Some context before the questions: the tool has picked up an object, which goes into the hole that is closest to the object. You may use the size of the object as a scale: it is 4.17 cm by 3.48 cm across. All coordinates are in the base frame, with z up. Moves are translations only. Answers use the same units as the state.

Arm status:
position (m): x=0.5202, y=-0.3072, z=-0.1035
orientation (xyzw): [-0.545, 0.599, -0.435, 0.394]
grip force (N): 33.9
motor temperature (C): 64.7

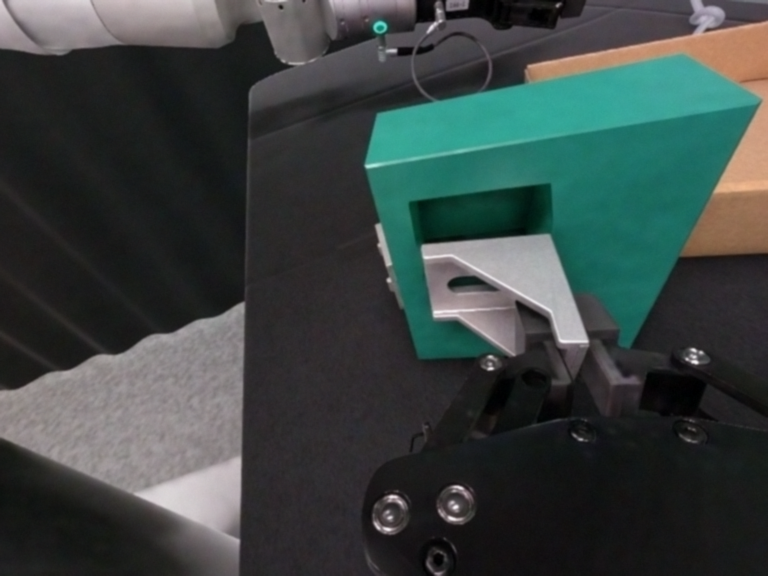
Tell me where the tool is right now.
x=0.5202, y=-0.3072, z=-0.1035
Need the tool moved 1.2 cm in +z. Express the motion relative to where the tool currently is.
x=0.0000, y=0.0000, z=0.0120
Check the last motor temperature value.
64.7 C
